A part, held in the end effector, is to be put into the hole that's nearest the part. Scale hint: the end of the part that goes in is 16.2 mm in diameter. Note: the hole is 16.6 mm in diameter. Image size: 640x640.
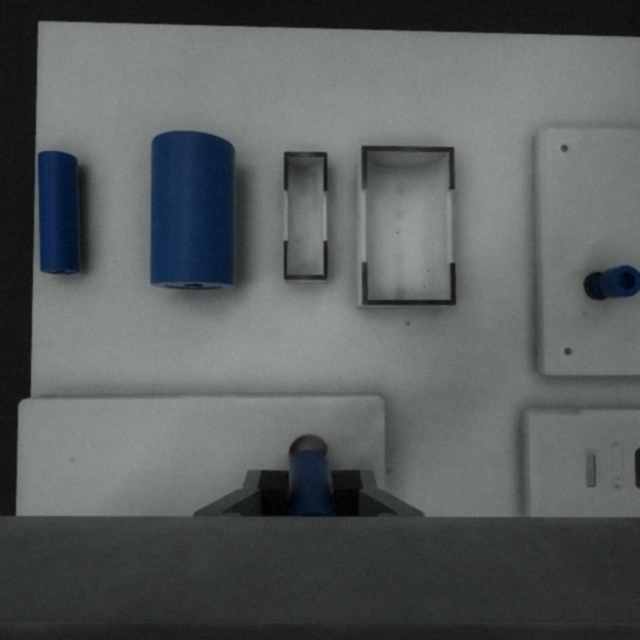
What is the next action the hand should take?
Tilt the part's back end 8.8° up in the image, pivoting on its leading end. Move the part 0.0049 m up in the image. Then slide it straight in.

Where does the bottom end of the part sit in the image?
[308, 468]

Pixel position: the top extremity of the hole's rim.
[309, 434]

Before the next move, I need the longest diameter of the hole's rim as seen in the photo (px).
41 px

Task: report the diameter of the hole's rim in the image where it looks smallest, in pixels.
40 px

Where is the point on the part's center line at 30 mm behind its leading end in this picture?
[310, 505]

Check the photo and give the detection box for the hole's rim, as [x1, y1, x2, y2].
[289, 434, 329, 475]

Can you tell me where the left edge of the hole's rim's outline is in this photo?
[288, 455]

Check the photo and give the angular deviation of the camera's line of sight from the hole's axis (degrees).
14.0°

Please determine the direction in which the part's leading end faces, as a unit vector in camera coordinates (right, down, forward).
[-0.04, -0.12, 0.99]

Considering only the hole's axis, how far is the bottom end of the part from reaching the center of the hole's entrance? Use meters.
Hard to tell when looking along the axis: roughly 0.0000 to 0.0050 m. A side view would help.

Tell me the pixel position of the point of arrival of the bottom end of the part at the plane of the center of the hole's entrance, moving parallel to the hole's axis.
[308, 466]

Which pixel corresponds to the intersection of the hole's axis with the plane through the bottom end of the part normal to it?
[309, 456]
